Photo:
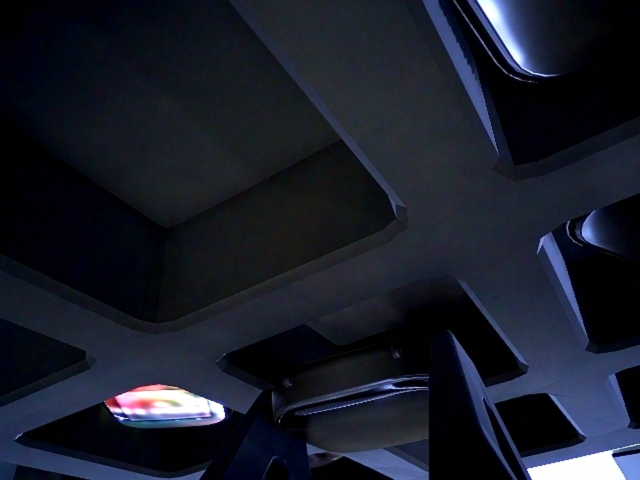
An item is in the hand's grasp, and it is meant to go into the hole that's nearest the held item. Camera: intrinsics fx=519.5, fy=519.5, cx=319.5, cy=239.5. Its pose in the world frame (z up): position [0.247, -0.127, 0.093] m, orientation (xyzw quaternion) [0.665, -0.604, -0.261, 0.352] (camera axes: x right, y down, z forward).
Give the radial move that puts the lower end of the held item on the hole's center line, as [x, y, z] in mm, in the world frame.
[-2.7, -3.9, 0.0]
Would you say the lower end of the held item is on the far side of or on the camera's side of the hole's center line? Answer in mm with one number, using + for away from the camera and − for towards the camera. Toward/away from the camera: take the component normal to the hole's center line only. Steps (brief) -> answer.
Leading end at (373, 376), hole at (384, 368)
Gap along the axis ≈ 3.2 mm
Pushed straight in, it lands at (371, 364)
Its miss has a component of 6.0 px towards the camera
Scale that way ≈ 1.63 px/mm
Offset = 6.0 / 1.63 = 3.7 mm
So: -3.7
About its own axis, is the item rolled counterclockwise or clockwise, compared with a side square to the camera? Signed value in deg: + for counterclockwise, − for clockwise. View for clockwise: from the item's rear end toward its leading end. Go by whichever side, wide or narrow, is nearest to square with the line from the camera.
14
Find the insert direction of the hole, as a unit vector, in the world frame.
[0.00, 0.00, -1.00]
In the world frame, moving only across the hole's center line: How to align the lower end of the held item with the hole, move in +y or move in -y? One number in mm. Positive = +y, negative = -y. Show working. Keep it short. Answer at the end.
Move right ≈ 3.0 mm, along [0.28, -0.96, 0.00]
Move away from the camera ≈ 3.7 mm, along [-0.96, -0.28, 0.00]
y: 3.0 × -0.96 + 3.7 × -0.28 = -3.9 mm
So: -3.9
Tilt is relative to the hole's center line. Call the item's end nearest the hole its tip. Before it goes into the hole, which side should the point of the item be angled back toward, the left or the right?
It should be angled back toward the right.
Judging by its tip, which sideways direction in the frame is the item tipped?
Left
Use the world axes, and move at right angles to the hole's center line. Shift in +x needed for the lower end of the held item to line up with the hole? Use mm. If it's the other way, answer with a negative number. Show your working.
Move right ≈ 3.0 mm, along [0.28, -0.96, 0.00]
Move away from the camera ≈ 3.7 mm, along [-0.96, -0.28, 0.00]
x: 3.0 × 0.28 + 3.7 × -0.96 = -2.7 mm
So: -2.7
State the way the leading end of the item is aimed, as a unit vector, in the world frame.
[0.06, 0.05, -1.00]
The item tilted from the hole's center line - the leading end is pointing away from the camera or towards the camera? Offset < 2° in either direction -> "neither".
Towards
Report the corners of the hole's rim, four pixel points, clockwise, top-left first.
(206, 362), (452, 268), (534, 374), (342, 428)
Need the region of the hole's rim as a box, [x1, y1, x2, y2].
[206, 268, 534, 428]
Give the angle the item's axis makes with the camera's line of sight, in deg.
71°
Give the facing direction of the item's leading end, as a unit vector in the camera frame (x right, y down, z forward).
[-0.12, -0.82, 0.56]
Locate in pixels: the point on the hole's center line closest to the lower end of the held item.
(385, 380)
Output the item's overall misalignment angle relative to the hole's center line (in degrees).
4°
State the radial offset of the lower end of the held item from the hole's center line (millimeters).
4.8 mm
